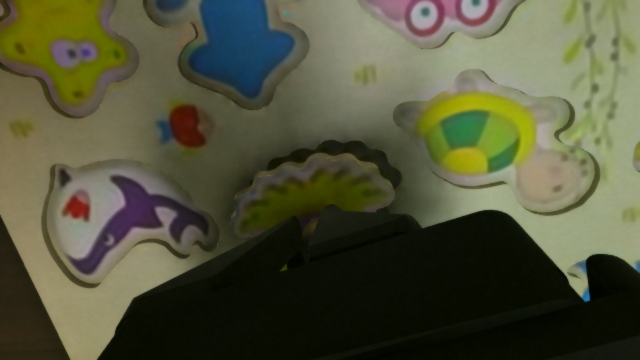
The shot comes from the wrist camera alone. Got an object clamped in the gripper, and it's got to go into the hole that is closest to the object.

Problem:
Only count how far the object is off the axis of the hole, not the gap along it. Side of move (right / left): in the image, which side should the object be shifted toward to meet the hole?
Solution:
Right
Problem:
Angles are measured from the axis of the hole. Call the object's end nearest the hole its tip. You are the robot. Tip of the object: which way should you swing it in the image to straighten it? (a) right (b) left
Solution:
a
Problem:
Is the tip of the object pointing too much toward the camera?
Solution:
Yes
